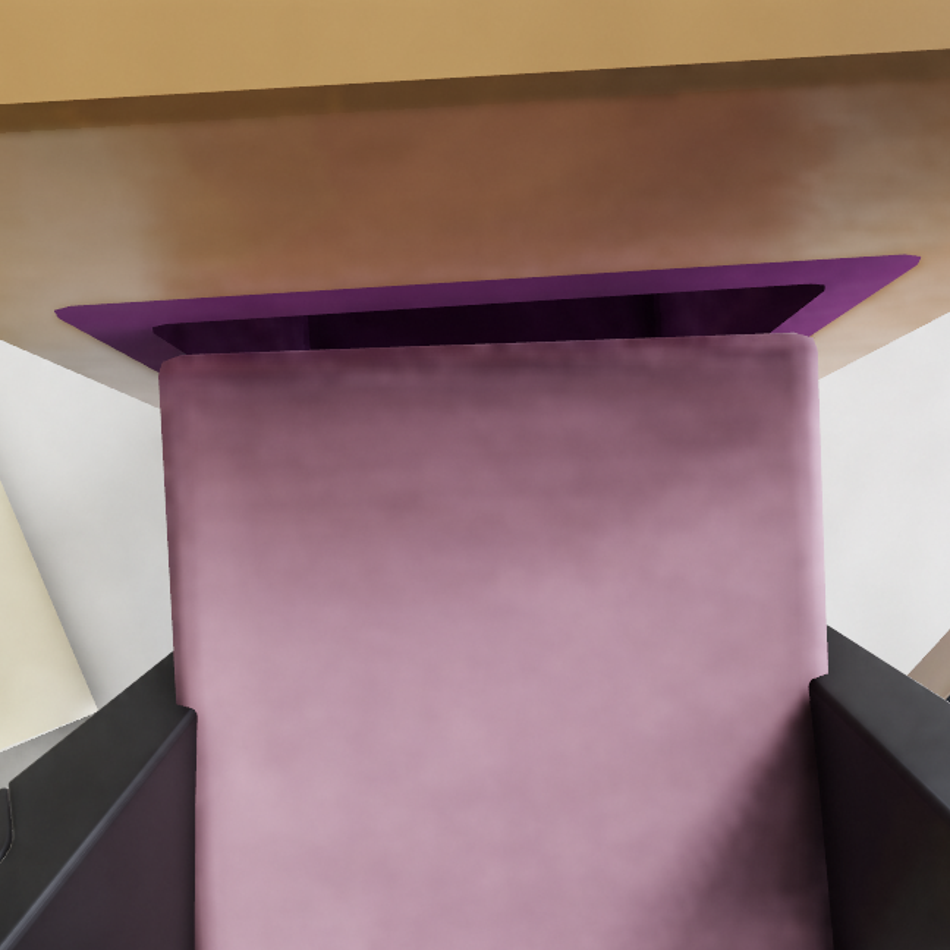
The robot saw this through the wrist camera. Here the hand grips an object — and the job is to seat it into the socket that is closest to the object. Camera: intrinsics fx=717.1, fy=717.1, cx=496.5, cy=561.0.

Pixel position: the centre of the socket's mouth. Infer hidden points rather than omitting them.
(489, 385)
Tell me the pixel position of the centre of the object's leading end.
(487, 404)
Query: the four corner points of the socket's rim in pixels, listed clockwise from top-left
(141, 325), (835, 282), (663, 415), (313, 437)
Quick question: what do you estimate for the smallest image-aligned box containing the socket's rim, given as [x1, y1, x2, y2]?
[141, 282, 835, 437]
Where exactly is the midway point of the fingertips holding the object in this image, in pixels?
(493, 619)
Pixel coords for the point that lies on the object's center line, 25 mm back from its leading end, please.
(495, 590)
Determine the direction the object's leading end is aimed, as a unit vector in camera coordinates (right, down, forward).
[-0.04, -1.00, -0.03]
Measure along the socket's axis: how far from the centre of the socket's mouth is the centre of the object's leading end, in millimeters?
2.7 mm
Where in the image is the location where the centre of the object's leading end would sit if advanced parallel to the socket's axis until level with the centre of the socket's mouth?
(485, 384)
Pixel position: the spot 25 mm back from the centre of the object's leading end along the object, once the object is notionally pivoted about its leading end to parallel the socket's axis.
(499, 590)
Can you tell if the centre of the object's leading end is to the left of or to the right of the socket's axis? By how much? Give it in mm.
0.5 mm left
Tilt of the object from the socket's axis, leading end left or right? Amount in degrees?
1 deg right
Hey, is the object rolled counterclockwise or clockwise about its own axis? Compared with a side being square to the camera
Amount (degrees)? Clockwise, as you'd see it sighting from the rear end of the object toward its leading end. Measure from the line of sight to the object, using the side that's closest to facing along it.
1 deg clockwise
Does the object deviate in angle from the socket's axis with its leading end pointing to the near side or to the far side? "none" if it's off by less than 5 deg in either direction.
none
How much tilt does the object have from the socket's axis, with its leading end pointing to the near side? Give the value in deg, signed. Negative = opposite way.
1
